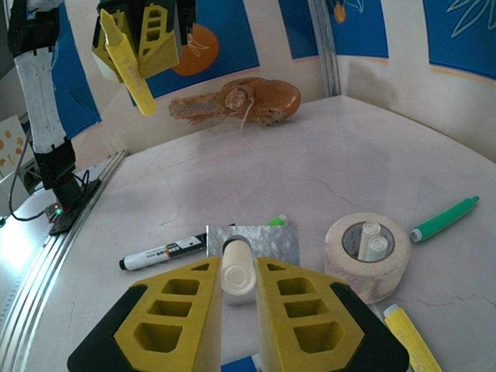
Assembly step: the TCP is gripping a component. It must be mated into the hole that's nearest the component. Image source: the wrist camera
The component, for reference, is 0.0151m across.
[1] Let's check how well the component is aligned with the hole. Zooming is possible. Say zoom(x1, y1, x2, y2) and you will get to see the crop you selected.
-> zoom(190, 210, 290, 310)
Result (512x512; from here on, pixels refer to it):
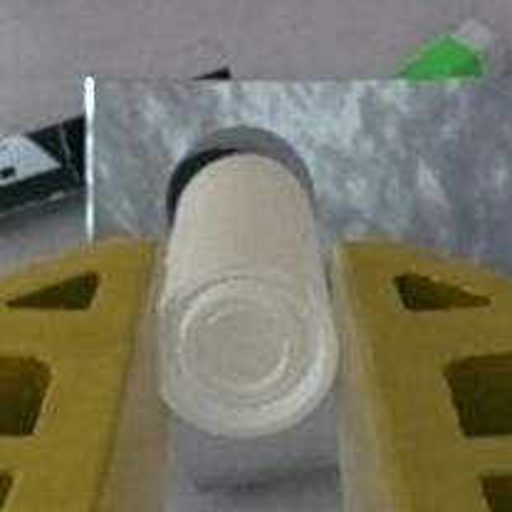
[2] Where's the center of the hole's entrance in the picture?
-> (242, 201)
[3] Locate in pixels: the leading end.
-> (245, 220)
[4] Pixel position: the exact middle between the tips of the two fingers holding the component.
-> (243, 270)
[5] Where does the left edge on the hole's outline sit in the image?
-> (165, 199)
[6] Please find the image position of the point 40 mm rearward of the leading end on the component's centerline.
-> (242, 350)
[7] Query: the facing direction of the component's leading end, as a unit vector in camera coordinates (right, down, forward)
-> [-0.04, 0.03, 1.00]
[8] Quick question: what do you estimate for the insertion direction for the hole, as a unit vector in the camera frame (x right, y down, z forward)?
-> [-0.17, 0.33, 0.93]
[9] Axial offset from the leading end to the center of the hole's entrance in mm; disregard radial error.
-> Can't tell exactly from nearly end-on: about 0 to 15 mm. A look from the side would help.
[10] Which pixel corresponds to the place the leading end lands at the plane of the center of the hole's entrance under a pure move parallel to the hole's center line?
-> (242, 221)
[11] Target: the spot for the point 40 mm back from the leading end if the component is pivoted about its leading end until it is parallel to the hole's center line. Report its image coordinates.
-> (308, 197)
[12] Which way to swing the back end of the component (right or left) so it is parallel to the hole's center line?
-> Right
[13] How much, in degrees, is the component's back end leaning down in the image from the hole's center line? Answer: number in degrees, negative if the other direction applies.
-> 18
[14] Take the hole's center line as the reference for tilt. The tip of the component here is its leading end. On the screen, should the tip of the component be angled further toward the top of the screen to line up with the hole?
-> No
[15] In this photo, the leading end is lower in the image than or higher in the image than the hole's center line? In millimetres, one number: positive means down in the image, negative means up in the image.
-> 2.4
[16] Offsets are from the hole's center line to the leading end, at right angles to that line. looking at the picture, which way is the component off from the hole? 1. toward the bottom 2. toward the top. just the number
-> 1
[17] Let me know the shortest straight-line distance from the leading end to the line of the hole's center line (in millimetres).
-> 2.4 mm
